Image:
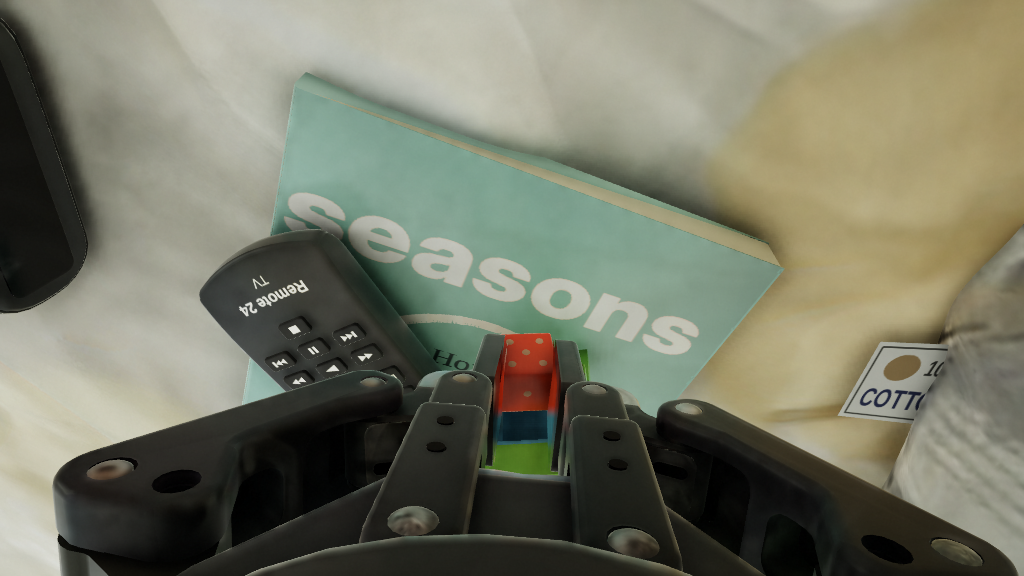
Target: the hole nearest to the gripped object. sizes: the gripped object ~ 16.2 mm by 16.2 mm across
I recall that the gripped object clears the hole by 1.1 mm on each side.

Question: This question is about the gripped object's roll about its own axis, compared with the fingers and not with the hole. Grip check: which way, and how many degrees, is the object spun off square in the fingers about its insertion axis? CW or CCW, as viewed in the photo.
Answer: CCW 9°
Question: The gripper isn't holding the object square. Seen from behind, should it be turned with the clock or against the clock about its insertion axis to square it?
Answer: It should be turned with the clock.
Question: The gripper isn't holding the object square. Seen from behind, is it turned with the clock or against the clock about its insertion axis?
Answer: It's turned against the clock.
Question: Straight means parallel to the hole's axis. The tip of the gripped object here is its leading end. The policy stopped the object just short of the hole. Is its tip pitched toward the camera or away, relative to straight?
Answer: Its tip is pitched toward the camera.
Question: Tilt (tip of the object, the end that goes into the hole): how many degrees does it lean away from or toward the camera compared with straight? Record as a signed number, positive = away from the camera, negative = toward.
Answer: -9°
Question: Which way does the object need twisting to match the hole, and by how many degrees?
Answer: Clockwise, 7°
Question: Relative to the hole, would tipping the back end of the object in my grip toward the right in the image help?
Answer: No
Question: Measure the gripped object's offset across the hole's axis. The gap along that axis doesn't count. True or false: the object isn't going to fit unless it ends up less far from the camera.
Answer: True
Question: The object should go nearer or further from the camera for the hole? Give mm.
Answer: Nearer, 3 mm.
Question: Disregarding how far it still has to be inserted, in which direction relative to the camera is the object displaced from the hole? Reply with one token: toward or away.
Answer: away
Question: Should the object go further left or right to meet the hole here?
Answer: left
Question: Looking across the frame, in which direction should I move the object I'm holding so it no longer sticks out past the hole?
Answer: To the left.
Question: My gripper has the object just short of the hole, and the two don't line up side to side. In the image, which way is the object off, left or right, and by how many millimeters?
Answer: Right, 1 mm
